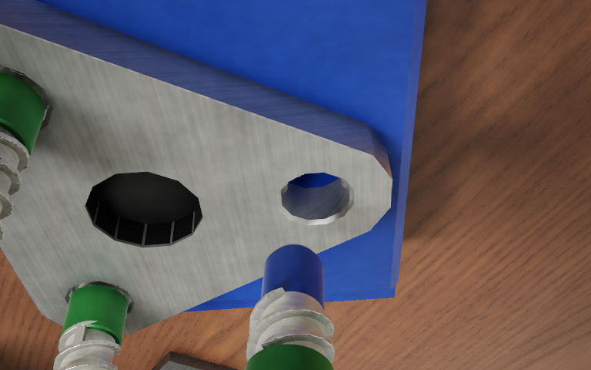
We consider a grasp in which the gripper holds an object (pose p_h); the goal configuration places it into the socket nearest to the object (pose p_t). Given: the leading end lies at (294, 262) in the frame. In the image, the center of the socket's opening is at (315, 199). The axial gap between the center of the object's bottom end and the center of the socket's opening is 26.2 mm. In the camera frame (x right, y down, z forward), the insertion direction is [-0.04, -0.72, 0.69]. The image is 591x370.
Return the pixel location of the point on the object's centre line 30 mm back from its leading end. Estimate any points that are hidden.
(290, 345)
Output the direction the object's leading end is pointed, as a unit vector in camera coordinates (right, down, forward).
[0.02, -0.54, 0.84]
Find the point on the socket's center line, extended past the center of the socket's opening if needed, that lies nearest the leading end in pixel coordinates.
(322, 270)
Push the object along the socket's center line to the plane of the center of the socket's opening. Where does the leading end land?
(290, 191)
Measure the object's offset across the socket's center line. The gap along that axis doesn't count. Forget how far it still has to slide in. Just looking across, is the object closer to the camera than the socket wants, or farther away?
closer
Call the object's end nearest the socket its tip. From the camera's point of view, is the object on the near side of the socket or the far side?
The near side.
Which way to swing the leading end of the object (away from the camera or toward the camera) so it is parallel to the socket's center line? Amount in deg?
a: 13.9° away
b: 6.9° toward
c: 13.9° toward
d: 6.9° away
c
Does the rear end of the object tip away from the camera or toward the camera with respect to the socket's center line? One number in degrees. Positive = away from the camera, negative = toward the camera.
-13.9
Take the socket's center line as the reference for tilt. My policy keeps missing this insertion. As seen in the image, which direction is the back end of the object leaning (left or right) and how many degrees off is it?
Left, 3.1 degrees
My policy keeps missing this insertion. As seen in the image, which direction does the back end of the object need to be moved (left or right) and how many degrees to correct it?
Right, 3.1 degrees
